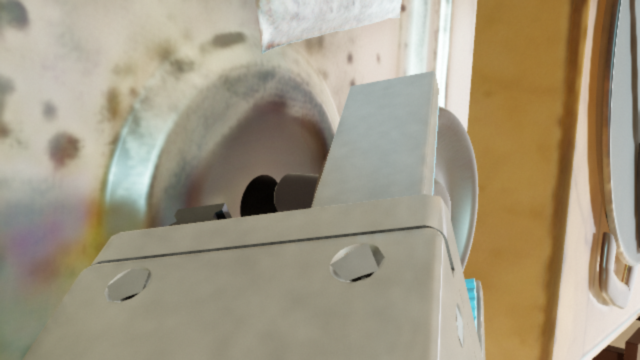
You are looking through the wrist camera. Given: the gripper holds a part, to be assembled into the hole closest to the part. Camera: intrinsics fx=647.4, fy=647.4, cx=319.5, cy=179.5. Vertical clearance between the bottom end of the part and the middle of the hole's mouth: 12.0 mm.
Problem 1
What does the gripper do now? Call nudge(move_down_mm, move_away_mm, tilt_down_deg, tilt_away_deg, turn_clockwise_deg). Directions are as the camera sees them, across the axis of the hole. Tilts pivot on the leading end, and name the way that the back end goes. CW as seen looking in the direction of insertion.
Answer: nudge(5.0, 2.1, -1, 0, 0)
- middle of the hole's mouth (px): (261, 205)
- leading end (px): (287, 194)
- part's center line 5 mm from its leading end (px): (299, 196)
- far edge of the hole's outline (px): (281, 208)
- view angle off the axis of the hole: 49 degrees
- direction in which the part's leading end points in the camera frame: [-0.79, -0.12, 0.60]
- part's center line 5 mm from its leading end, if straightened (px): (299, 196)
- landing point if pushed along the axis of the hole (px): (260, 190)
